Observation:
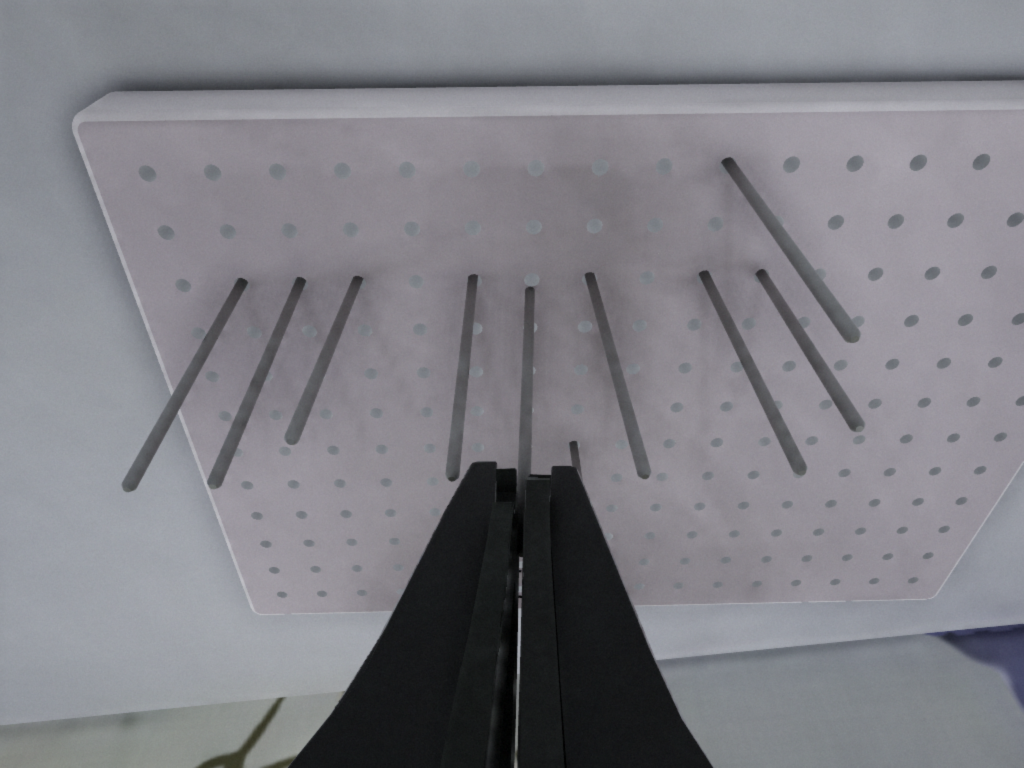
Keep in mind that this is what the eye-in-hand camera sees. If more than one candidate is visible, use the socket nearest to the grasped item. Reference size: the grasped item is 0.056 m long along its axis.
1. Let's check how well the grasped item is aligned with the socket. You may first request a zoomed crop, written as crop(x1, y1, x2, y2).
crop(450, 220, 630, 400)
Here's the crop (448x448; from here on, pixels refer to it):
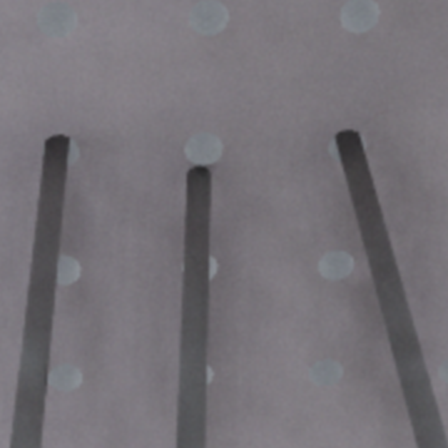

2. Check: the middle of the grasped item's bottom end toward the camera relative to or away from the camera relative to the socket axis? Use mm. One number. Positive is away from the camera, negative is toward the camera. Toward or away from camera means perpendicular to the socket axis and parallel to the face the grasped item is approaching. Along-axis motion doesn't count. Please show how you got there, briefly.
Leading end at (199, 171), socket at (203, 148)
Gap along the axis ≈ 0.4 mm
Pushed straight in, it lands at (198, 168)
Its miss has a component of 19.6 px away from the camera
Scale that way ≈ 12.66 px/mm
Offset = 19.6 / 12.66 = 1.5 mm
Answer: +1.5

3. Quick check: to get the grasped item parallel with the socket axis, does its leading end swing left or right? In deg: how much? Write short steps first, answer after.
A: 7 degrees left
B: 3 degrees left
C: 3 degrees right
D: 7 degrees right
Leading end at (199, 171)
20 mm back along its center line: (193, 346)
If it were straight, that would be at (213, 340)
The difference has a component of 20.3 px left
At about 16.62 px/mm, that's 20.3 / 16.62 = 1.2 mm
Its back end leans asin(1.2 / 20) = 3° that way, so its leading end points right
Answer: B

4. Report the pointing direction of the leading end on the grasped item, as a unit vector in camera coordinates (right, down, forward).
[0.04, -0.63, 0.77]
